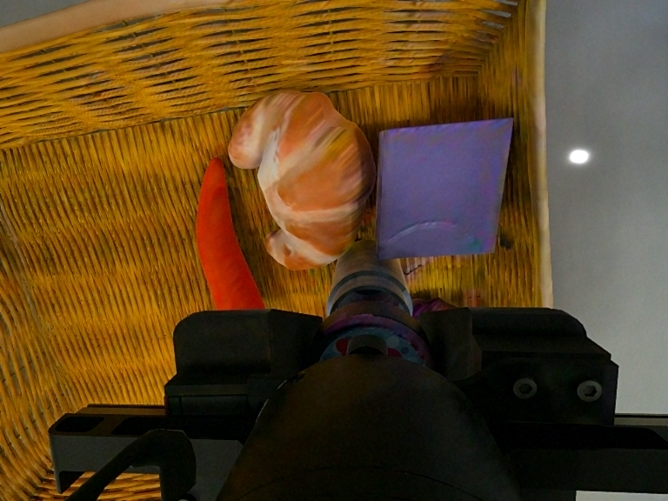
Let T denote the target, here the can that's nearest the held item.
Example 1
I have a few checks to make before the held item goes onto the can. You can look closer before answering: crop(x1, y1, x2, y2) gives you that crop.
crop(240, 190, 470, 420)
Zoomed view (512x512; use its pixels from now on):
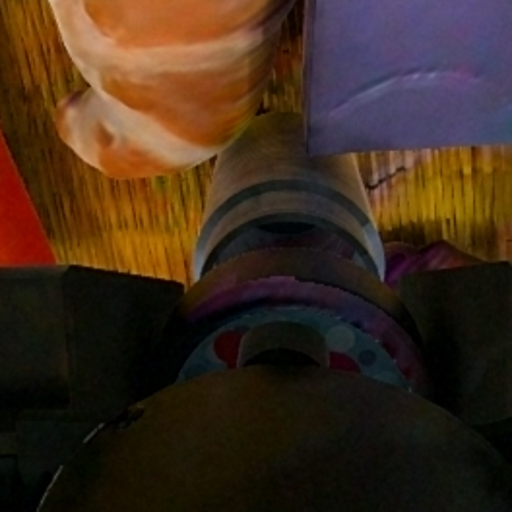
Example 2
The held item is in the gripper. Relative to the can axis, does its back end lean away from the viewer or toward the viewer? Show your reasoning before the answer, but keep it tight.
If it were straight, the held item would be seen about 33° from end-on
It's seen about 27° from end-on
Its back end leans 33 - 27 = 6° toward the viewer, so its leading end points away from the viewer
Final answer: Toward
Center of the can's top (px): (289, 297)
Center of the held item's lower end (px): (290, 374)
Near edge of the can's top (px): (286, 211)
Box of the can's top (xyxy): [197, 212, 382, 377]
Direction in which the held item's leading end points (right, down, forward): [0.09, -0.19, 0.98]
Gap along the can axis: 28.5 mm
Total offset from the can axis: 0.6 mm
